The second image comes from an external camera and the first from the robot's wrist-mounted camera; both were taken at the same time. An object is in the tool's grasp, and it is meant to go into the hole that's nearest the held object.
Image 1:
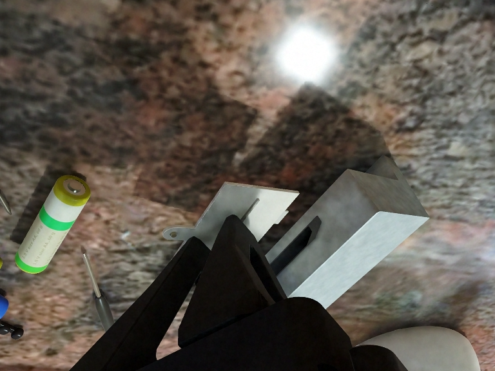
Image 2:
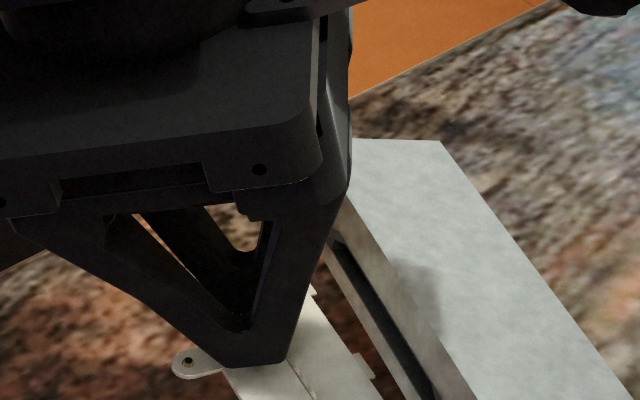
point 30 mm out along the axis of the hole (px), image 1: (209, 280)
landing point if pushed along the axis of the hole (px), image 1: (270, 238)
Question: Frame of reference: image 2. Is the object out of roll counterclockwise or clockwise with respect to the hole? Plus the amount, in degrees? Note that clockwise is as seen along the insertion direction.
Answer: clockwise, 4°
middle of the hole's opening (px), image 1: (265, 277)
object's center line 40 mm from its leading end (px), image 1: (173, 232)
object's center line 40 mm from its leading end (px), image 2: (188, 364)
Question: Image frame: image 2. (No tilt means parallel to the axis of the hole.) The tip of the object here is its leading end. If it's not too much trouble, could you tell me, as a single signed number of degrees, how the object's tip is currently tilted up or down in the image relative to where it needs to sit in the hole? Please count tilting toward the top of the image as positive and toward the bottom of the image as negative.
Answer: +12°
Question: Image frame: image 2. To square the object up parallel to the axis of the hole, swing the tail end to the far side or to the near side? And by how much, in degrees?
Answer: far side, 1°
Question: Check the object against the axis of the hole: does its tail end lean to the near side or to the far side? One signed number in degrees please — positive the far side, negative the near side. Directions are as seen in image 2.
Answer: -1
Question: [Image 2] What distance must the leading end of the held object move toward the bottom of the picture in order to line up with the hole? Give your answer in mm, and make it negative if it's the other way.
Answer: -0.6
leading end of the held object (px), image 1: (264, 238)
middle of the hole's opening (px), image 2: (382, 319)
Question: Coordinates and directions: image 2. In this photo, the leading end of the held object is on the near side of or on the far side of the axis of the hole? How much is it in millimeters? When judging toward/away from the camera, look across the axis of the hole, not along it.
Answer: far side, 16.1 mm
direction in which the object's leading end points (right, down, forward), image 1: [0.84, 0.11, 0.54]
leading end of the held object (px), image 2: (337, 323)
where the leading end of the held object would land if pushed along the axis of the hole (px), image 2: (349, 322)
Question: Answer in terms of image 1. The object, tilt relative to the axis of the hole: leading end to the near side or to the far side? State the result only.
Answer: near side
